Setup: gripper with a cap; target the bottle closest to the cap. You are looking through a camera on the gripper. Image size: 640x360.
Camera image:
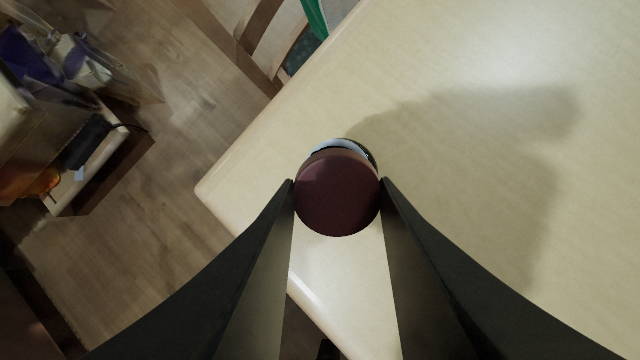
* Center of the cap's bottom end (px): (336, 188)
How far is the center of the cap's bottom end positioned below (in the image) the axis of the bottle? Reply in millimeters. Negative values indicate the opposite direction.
9
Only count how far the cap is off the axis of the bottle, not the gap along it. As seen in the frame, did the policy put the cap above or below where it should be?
Below
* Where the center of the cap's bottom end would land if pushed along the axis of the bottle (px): (339, 189)
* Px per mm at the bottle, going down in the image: 1.9
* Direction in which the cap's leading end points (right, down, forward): [0.05, -0.36, 0.93]
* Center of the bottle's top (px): (335, 171)
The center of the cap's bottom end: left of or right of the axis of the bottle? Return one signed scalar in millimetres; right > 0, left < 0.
2
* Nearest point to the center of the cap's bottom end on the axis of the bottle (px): (332, 169)
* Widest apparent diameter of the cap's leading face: 85 px
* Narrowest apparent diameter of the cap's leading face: 78 px
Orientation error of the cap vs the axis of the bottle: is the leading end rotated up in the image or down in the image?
Up
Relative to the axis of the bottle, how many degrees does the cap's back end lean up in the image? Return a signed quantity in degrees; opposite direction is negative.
-25
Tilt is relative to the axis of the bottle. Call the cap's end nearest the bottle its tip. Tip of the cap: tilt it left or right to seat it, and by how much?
Right by 6°
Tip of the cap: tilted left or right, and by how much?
Left by 6°
